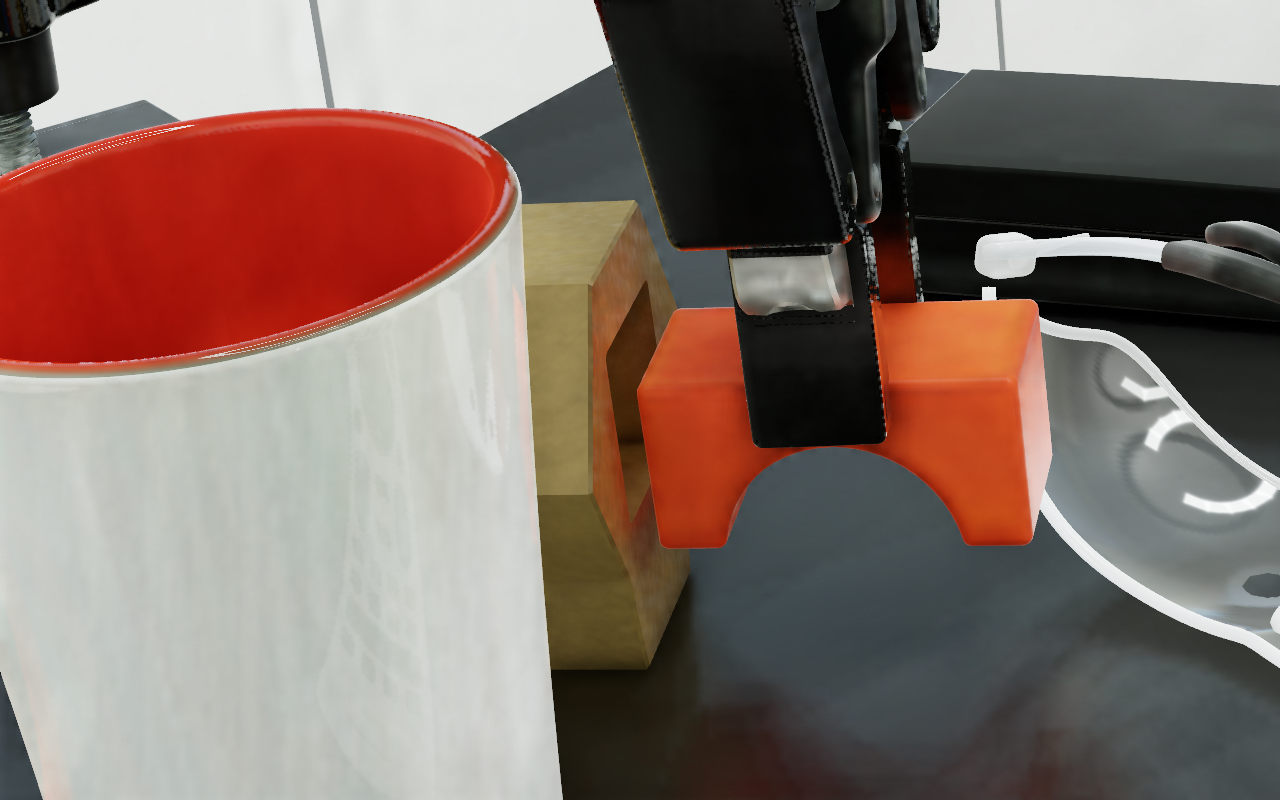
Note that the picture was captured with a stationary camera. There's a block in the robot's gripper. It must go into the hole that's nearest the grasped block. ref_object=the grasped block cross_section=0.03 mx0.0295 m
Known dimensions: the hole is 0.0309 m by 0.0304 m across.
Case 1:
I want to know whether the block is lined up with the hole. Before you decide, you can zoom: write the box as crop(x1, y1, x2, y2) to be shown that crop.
crop(520, 50, 1180, 710)
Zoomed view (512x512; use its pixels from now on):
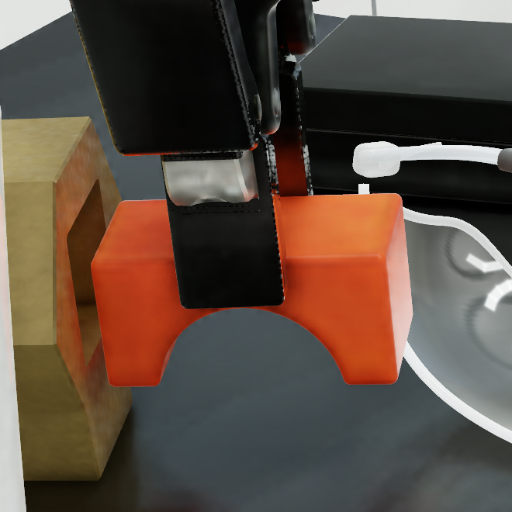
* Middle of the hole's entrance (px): (92, 271)
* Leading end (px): (112, 292)
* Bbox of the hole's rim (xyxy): [65, 176, 116, 369]
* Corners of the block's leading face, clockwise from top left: (118, 198), (136, 321), (107, 389), (88, 262)
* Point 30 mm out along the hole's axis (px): (230, 268)
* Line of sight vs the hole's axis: 75°
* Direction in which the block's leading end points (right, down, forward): [-0.97, 0.02, 0.25]
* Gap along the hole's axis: 5.1 mm
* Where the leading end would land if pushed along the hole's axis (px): (89, 293)
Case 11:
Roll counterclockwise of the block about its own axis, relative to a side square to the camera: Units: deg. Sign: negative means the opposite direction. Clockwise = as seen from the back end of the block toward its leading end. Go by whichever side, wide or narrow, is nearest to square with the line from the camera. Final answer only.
28
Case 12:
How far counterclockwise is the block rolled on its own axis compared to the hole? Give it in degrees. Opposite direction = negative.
1
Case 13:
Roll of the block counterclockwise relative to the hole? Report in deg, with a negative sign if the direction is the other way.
1
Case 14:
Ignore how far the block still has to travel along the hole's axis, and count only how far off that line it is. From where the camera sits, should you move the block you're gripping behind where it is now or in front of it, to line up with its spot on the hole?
Behind
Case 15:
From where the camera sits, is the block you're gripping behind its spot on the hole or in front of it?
In front
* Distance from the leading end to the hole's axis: 5.2 mm
